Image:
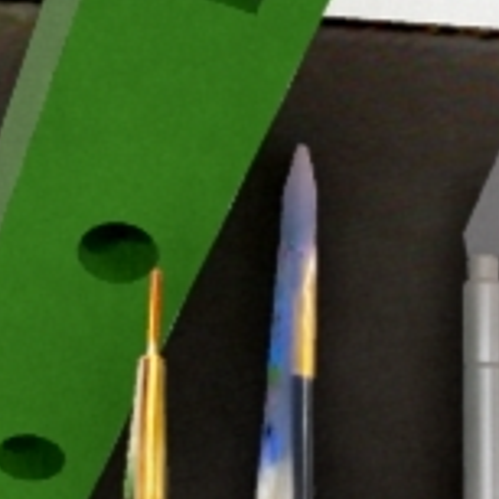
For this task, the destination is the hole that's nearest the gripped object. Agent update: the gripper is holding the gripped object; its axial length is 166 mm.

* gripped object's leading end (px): (156, 272)
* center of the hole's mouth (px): (118, 253)
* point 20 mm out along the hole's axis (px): (109, 361)
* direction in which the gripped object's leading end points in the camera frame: [0.01, -0.87, 0.49]
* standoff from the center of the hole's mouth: 6 mm
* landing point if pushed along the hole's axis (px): (158, 238)
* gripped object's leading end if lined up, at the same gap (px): (115, 286)

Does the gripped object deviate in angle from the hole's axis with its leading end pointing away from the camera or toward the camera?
toward

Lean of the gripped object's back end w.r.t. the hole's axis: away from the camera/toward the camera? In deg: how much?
away, 14°

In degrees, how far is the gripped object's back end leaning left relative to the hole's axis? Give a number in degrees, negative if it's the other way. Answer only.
-1

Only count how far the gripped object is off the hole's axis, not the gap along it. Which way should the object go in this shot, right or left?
It should go left.

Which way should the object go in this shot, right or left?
It should go left.

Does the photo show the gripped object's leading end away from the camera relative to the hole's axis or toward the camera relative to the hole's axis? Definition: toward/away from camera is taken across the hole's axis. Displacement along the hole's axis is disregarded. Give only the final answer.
toward
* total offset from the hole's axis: 6 mm
